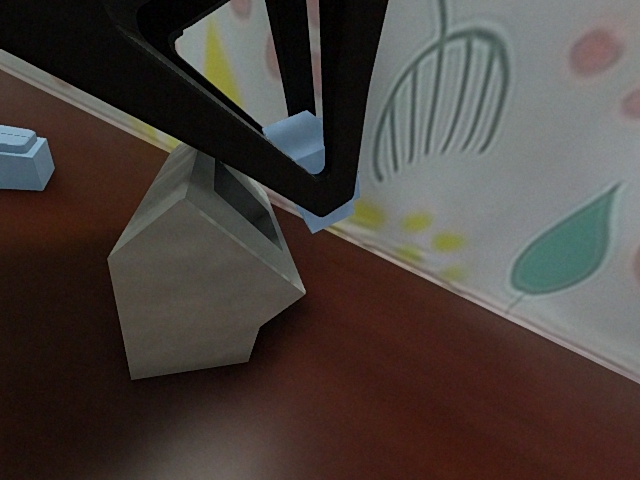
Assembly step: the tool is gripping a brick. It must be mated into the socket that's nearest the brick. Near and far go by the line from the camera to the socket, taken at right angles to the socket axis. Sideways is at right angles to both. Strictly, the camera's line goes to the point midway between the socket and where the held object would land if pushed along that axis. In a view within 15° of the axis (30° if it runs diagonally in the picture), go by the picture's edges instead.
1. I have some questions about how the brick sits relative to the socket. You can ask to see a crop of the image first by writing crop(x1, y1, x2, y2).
crop(150, 100, 370, 320)
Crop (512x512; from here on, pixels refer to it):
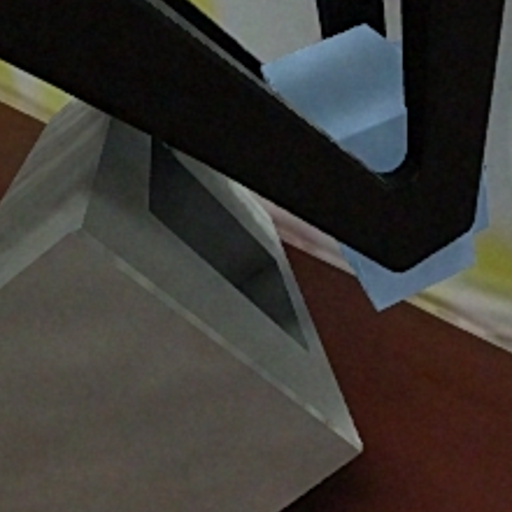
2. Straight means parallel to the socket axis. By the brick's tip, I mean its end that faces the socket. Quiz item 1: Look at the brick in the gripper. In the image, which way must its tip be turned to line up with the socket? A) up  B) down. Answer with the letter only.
B
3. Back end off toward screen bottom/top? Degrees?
Toward screen bottom, 13°
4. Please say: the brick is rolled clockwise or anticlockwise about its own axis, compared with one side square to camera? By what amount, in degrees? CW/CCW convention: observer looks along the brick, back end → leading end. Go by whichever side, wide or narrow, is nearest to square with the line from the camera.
32 degrees anticlockwise
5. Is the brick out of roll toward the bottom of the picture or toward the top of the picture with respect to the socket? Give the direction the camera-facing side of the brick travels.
down
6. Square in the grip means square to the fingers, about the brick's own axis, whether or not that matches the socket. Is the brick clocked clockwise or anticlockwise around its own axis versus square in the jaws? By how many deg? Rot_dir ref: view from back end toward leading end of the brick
6 degrees anticlockwise
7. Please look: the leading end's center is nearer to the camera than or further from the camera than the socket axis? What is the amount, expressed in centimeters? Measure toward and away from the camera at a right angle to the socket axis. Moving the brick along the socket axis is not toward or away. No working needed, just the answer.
0.14 cm further
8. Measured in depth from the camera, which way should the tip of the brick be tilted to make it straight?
Away from the camera
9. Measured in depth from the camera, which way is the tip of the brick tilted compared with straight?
Toward the camera
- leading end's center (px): [319, 192]
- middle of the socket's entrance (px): [230, 241]
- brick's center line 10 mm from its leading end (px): [373, 167]
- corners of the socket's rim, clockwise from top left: [151, 132], [276, 259], [311, 355], [148, 210]
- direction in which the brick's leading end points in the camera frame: [-0.89, 0.44, -0.11]
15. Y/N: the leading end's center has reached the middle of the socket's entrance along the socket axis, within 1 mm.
no
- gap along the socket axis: 1.67 cm
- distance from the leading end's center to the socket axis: 0.29 cm
